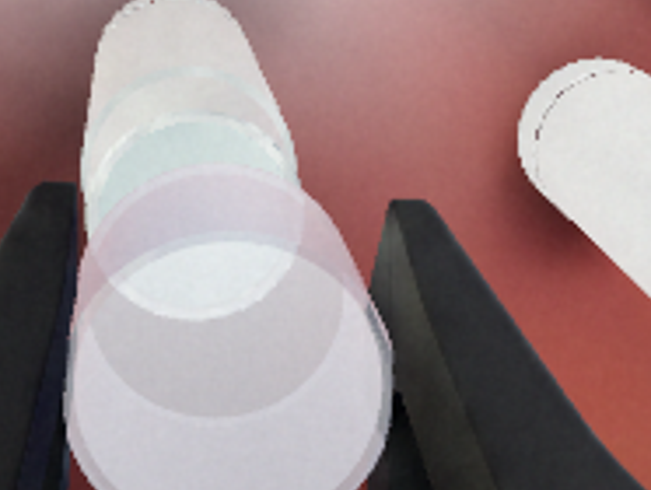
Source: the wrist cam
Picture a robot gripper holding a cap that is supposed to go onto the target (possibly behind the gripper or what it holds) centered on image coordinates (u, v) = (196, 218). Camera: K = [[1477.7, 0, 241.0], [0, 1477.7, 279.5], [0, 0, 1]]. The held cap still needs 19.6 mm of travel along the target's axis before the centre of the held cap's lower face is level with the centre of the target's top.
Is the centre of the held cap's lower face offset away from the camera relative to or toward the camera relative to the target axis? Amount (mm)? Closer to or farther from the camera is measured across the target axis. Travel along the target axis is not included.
Away, 2 mm
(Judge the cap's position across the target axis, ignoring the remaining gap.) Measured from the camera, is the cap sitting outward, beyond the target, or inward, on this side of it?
Outward
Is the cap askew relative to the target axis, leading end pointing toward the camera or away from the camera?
Away
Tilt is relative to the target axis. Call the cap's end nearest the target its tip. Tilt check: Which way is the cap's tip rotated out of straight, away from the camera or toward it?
The tip is rotated 2° away from the camera.
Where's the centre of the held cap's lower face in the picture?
(216, 298)
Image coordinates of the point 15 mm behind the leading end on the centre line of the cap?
(224, 353)
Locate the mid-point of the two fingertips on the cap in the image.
(228, 239)
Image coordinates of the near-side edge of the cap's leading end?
(195, 163)
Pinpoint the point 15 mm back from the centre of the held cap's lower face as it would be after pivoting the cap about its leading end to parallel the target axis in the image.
(226, 358)
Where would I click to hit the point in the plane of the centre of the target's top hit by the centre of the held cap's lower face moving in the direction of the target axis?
(206, 236)
